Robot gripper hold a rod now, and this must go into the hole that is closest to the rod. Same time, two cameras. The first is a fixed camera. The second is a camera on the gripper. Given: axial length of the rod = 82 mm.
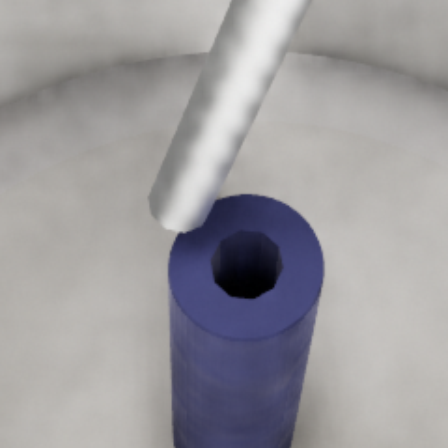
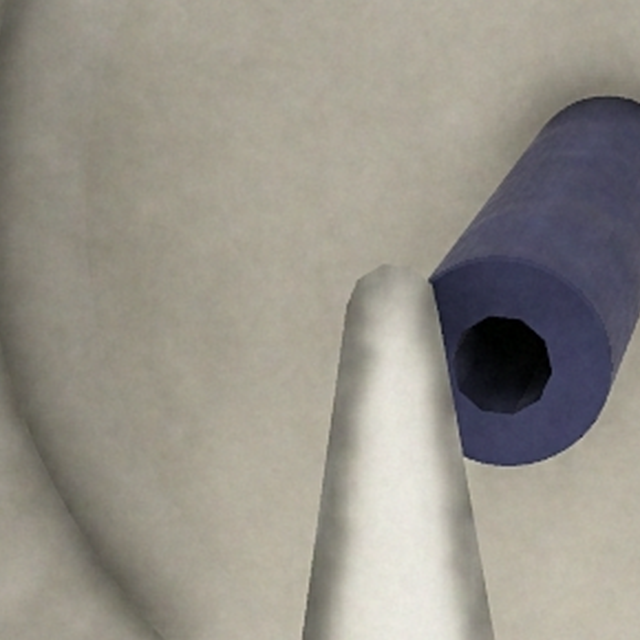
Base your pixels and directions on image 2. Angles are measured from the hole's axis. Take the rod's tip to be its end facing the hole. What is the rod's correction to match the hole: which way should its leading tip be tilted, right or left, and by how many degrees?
Right, 13 degrees
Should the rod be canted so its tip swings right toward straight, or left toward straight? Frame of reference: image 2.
Right
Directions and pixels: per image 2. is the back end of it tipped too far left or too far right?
right
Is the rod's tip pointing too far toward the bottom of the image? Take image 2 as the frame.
Yes
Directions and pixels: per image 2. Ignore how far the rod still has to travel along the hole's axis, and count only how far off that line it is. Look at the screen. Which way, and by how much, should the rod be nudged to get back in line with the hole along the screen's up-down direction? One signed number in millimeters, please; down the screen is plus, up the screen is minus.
+4 mm
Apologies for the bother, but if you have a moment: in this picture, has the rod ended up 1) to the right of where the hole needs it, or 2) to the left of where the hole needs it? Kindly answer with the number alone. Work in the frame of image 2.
2
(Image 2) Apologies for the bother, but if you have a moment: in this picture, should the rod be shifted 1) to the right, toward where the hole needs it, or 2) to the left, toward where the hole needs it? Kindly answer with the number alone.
1
